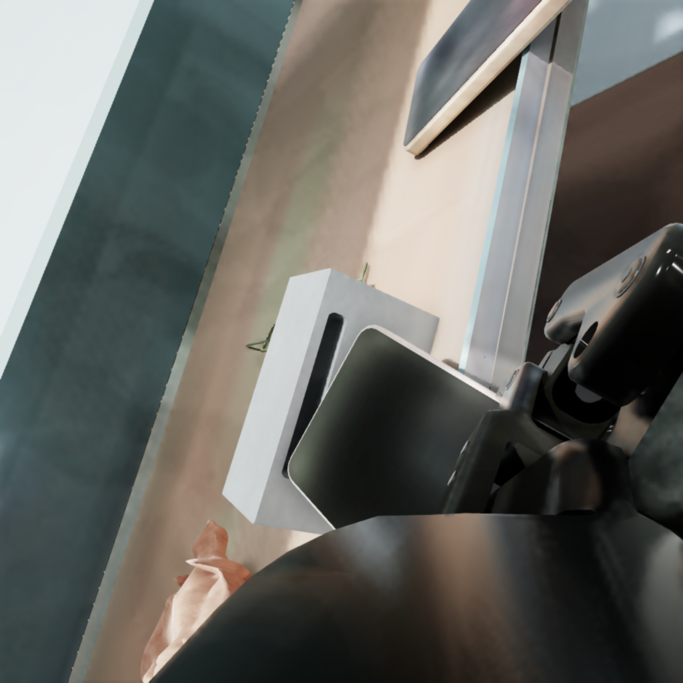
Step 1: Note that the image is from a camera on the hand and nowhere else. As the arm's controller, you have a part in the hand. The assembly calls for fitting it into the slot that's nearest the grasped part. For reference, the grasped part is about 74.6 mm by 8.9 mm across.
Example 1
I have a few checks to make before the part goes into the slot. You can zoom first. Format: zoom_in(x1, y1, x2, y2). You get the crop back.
zoom_in(240, 220, 510, 490)
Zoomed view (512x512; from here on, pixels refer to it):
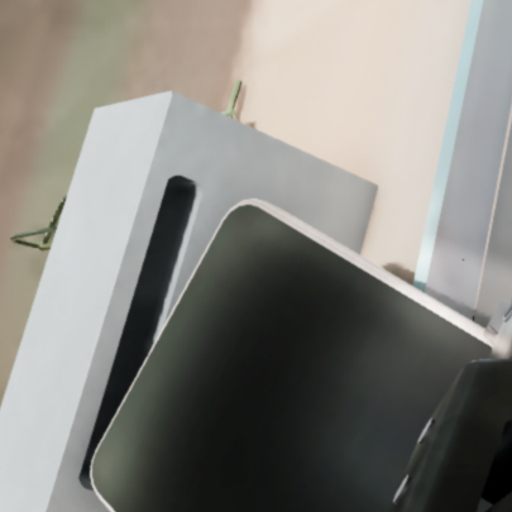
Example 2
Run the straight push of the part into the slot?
No. Swing the part's back end 19° up in the image and 17° towards the camera, pivoting on its leading end. Then push it straight in.
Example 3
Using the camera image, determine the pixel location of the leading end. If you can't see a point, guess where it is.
[167, 337]
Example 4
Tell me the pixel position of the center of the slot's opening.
[142, 331]
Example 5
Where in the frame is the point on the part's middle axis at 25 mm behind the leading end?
[238, 396]
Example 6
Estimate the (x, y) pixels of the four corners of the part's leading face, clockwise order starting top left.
[228, 199], [251, 209], [109, 467], [83, 463]
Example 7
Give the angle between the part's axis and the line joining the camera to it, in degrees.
49
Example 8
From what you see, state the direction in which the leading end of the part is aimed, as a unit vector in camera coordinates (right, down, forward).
[-0.60, -0.40, 0.69]
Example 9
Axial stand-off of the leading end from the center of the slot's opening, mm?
12.0 mm
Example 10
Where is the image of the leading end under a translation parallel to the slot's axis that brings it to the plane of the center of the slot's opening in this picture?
[143, 331]
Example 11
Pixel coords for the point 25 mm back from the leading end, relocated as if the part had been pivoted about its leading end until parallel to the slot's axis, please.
[226, 351]
